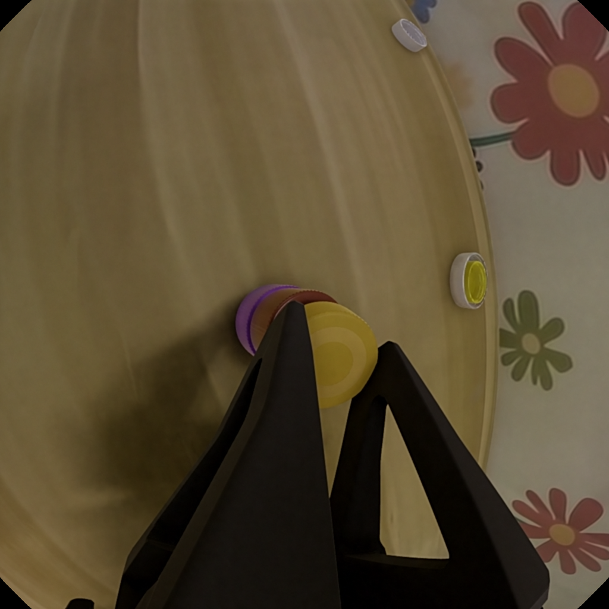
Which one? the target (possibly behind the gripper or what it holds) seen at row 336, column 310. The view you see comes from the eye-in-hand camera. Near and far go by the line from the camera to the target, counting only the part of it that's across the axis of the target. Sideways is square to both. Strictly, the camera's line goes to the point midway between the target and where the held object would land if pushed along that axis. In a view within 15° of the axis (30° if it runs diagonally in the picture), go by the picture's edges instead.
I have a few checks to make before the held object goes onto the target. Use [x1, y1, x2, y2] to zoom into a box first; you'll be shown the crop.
[210, 250, 390, 430]
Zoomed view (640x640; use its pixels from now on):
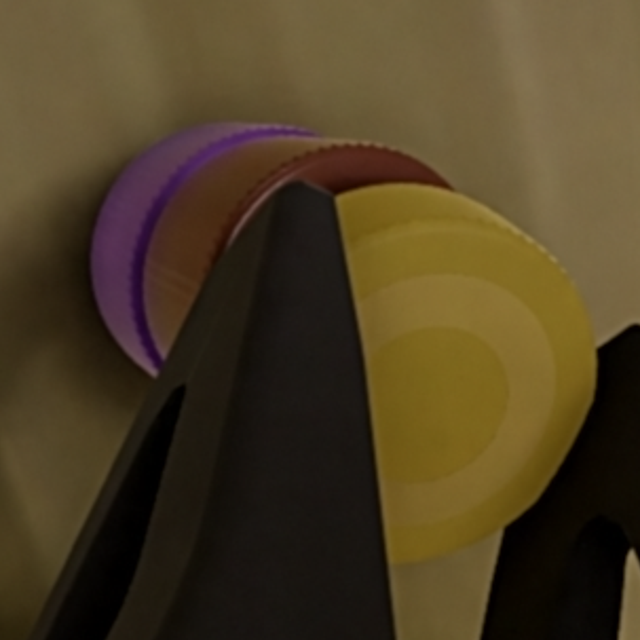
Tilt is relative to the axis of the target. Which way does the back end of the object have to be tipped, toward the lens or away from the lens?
Away from the lens
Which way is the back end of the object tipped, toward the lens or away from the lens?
Toward the lens
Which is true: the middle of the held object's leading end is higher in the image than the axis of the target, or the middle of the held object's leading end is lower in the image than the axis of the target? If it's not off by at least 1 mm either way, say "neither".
Lower
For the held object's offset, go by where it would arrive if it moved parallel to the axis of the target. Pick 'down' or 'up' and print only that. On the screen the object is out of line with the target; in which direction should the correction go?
up
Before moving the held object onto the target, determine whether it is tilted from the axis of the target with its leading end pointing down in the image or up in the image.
Up
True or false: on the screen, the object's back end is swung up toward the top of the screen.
False
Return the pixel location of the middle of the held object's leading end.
(387, 354)
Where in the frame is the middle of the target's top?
(358, 309)
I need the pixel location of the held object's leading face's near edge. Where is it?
(231, 285)
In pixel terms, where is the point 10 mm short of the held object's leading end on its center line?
(426, 405)
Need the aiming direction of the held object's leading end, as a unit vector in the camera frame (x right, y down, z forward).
[-0.24, -0.24, 0.94]
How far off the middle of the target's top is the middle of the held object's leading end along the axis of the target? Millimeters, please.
5.6 mm
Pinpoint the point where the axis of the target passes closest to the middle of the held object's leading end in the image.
(390, 320)
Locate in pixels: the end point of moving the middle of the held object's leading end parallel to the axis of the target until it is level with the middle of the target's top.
(356, 340)
